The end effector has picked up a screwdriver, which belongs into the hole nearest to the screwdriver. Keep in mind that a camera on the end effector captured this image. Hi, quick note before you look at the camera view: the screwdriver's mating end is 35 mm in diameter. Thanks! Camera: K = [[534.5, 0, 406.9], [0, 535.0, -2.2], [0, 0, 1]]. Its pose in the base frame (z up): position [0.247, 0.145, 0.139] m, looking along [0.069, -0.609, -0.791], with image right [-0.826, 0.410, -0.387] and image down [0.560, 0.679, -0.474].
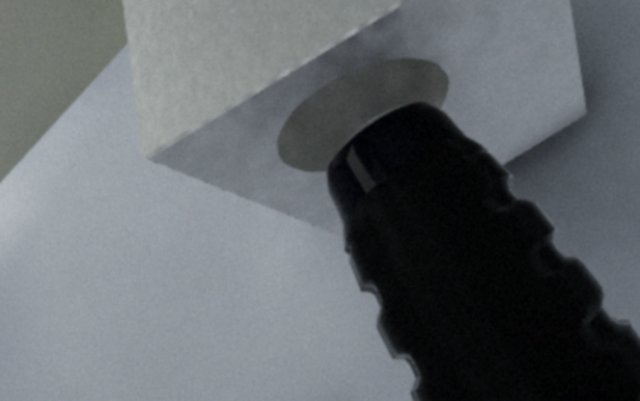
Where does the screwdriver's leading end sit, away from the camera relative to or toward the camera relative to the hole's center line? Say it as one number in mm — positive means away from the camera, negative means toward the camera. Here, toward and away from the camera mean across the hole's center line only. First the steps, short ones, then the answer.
Leading end at (374, 131), hole at (367, 119)
Gap along the axis ≈ 5.0 mm
Pushed straight in, it lands at (365, 111)
Its miss has a component of 8.1 px toward the camera
Scale that way ≈ 2.3 px/mm
Offset = 8.1 / 2.3 = 3.5 mm
So: -3.5
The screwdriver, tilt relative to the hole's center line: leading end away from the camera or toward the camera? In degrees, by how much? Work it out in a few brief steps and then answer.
If it were straight, the screwdriver would be seen about 63° from end-on
It's seen about 70° from end-on
Its back end leans 70 - 63 = 7° away from the camera, so its leading end points toward the camera
So: toward, 7°
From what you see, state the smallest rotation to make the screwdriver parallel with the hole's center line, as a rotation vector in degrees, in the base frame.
[9, 0, -6]
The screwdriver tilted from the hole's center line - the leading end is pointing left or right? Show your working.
Leading end at (374, 131)
30 mm back along its center line: (463, 268)
If it were straight, that would be at (440, 279)
The difference has a component of 25.4 px right
At about 5.87 px/mm, that's 25.4 / 5.87 = 4.3 mm
Its back end leans asin(4.3 / 30) = 8° that way, so its leading end points left
So: left
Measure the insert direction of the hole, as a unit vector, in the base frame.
[0.00, -1.00, 0.00]
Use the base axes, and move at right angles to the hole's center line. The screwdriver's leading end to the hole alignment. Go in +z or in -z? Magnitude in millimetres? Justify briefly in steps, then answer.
Move right ≈ -0.3 mm, along [-0.96, 0.00, -0.28]
Move away from the camera ≈ 3.5 mm, along [0.28, 0.00, -0.96]
z: -0.3 × -0.28 + 3.5 × -0.96 = -3.3 mm
So: -z, 3.3 mm
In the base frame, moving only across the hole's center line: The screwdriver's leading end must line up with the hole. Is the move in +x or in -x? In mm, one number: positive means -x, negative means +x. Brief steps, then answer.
Move right ≈ -0.3 mm, along [-0.96, 0.00, -0.28]
Move away from the camera ≈ 3.5 mm, along [0.28, 0.00, -0.96]
x: -0.3 × -0.96 + 3.5 × 0.28 = 1.3 mm
So: -1.3
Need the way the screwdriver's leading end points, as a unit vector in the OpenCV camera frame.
[-0.55, -0.68, 0.48]
